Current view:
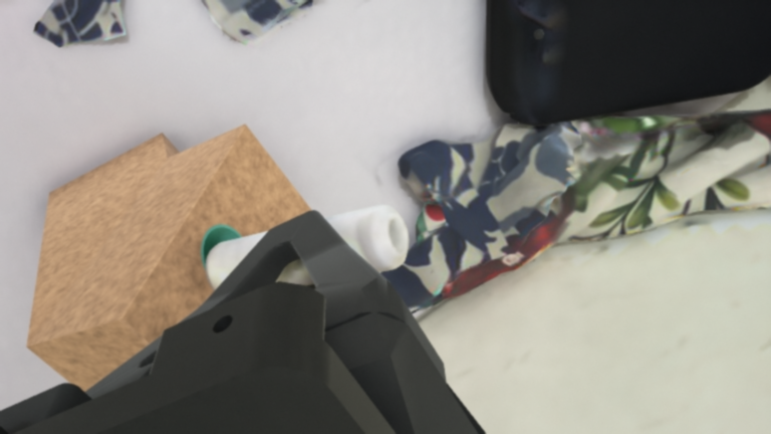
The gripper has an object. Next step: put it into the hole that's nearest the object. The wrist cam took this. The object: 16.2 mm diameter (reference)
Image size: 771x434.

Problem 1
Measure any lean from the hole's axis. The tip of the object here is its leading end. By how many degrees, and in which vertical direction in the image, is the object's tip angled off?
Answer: 4° up
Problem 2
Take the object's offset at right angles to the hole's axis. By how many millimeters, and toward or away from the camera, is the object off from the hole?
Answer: 7.7 mm toward the camera.
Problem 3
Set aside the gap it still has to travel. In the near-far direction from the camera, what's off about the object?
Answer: It's too near the camera.
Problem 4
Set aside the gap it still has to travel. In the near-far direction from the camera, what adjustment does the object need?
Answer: Move it farther from the camera.
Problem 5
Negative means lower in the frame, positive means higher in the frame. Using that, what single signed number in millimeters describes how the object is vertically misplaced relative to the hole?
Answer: -3.1 mm
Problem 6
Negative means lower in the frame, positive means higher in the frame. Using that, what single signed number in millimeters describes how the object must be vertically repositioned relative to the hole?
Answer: +3.1 mm
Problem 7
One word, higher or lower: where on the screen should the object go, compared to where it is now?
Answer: higher
